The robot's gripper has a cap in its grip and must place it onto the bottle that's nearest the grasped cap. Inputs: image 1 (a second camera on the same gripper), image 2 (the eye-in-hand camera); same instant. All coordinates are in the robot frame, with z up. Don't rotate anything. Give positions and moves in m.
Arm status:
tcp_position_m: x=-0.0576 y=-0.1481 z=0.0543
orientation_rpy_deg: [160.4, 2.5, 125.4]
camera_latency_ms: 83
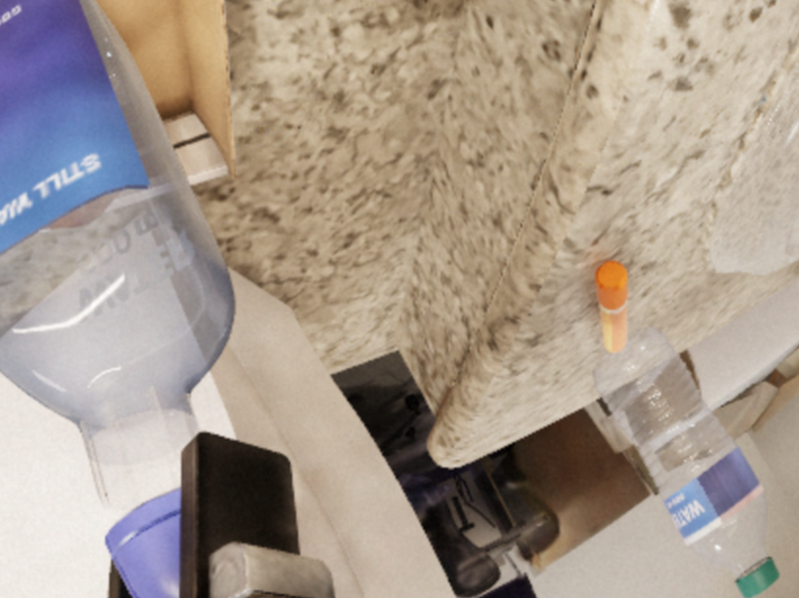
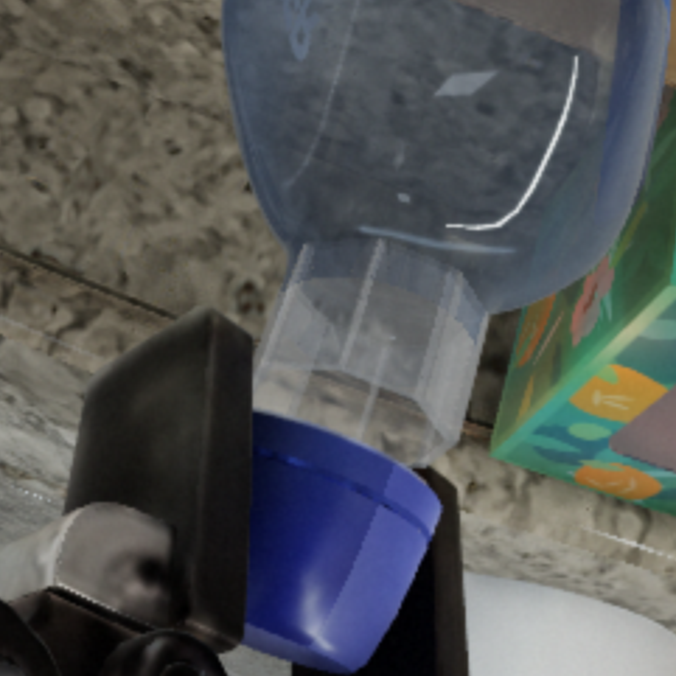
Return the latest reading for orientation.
[160.4, 2.5, 125.4]
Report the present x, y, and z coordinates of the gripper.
x=-0.0576 y=-0.1481 z=0.0543
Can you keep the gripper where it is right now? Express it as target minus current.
x=0.0000 y=0.0000 z=0.0000
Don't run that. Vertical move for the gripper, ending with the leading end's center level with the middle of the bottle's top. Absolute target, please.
x=-0.0576 y=-0.1481 z=0.0485
